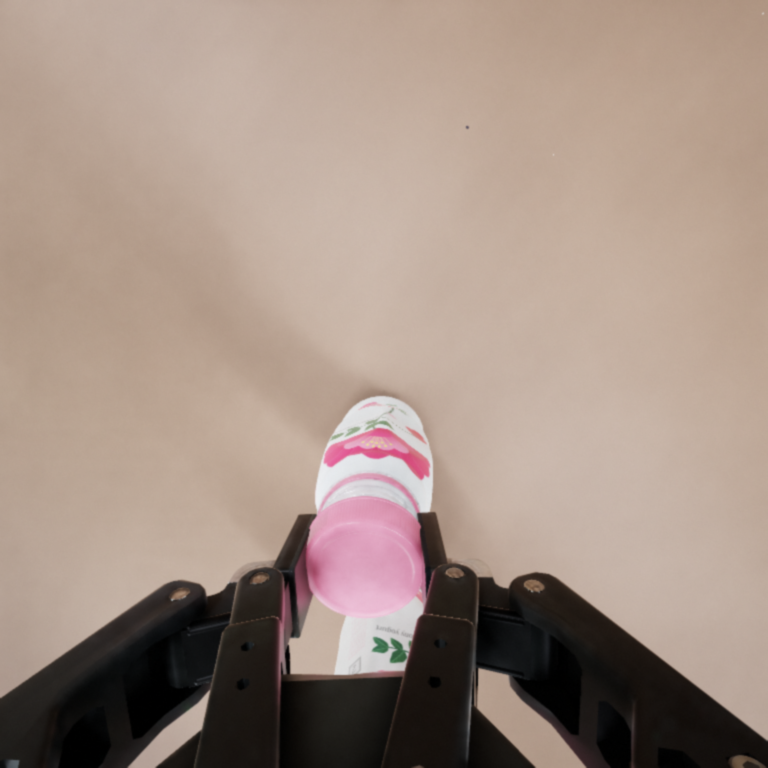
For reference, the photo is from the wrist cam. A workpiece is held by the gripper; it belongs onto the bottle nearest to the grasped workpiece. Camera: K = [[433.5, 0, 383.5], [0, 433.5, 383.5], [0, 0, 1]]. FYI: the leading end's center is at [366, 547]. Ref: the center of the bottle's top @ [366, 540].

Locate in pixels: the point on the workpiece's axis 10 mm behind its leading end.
[364, 568]
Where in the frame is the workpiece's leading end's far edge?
[358, 594]
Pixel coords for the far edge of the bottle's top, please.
[359, 587]
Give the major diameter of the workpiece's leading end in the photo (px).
120
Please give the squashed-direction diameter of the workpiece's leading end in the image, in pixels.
98
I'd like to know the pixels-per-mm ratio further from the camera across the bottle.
2.7
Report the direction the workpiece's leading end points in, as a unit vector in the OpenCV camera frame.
[0.01, -0.32, 0.95]
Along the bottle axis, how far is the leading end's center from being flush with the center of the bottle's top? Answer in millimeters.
5.4 mm
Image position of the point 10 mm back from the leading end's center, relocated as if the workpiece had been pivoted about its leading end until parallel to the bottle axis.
[364, 561]
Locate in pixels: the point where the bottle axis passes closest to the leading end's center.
[365, 547]
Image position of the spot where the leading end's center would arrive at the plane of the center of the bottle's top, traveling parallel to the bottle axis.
[367, 540]
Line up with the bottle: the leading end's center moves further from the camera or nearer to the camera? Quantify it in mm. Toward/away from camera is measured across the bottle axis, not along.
0.0 mm
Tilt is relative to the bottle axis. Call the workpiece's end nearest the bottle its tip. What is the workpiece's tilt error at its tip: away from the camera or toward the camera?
The tip is off by 15° toward the camera.
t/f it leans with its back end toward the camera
false
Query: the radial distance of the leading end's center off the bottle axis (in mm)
0.1
